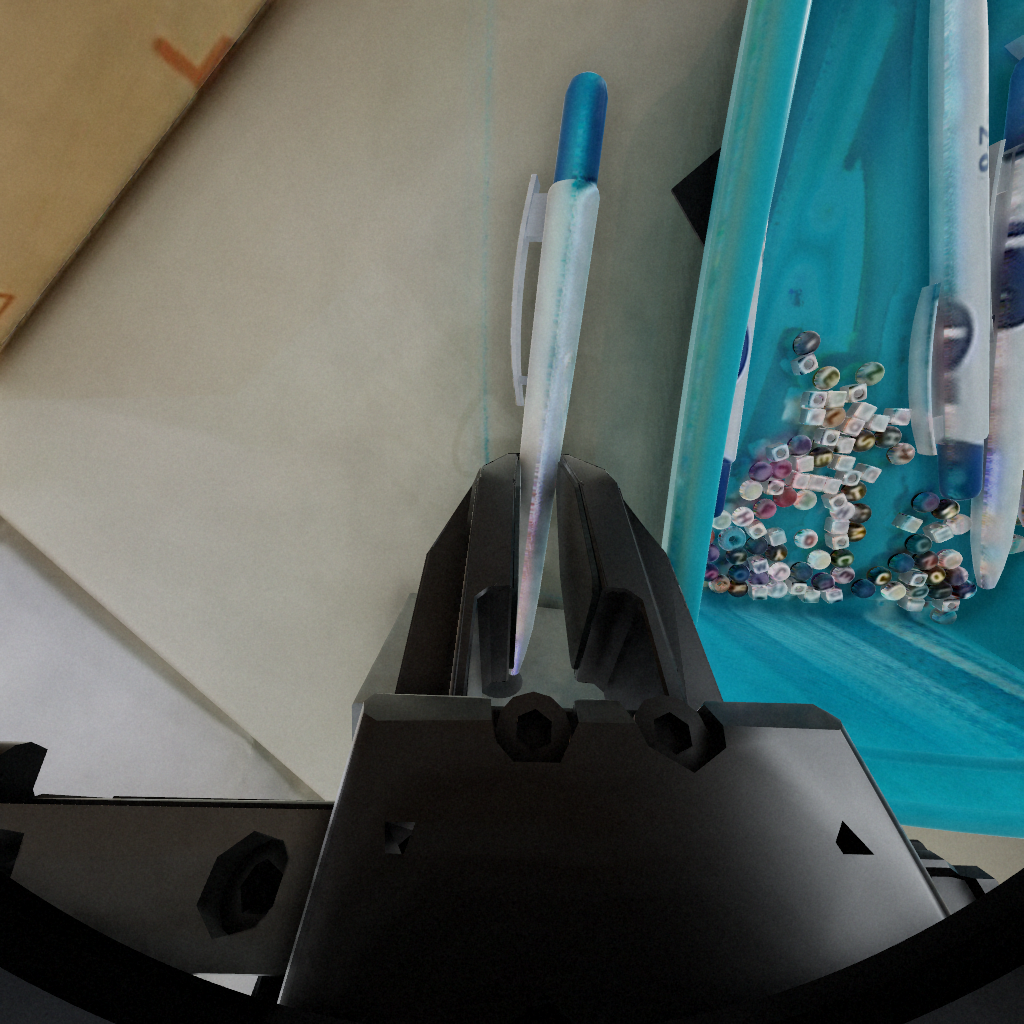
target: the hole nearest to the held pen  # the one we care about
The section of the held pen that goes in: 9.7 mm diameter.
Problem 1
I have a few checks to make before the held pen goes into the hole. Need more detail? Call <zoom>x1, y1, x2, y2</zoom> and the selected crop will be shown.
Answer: <zoom>410, 570, 560, 720</zoom>
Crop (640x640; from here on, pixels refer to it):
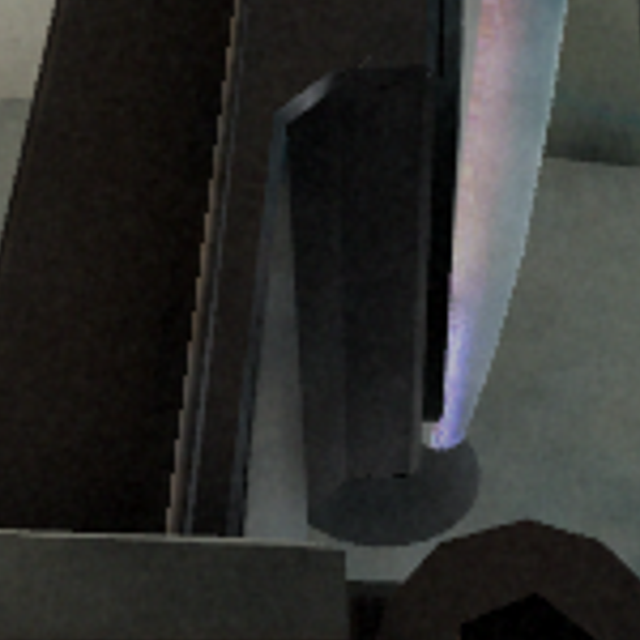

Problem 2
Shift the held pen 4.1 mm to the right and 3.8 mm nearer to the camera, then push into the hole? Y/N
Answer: No. That move goes the wrong way. Move the held pen 4.1 mm to the left and 3.8 mm nearer to the camera. Then slide it straight in.
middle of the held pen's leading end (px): (437, 437)
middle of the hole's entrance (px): (374, 466)
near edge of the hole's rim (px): (362, 545)
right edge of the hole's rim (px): (480, 482)
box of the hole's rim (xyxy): [269, 394, 480, 547]
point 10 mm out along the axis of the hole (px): (390, 346)
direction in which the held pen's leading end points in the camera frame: [-0.10, 0.95, 0.30]
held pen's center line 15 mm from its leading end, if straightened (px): (463, 260)
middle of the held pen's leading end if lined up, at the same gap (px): (375, 465)
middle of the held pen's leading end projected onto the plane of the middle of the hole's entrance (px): (437, 437)
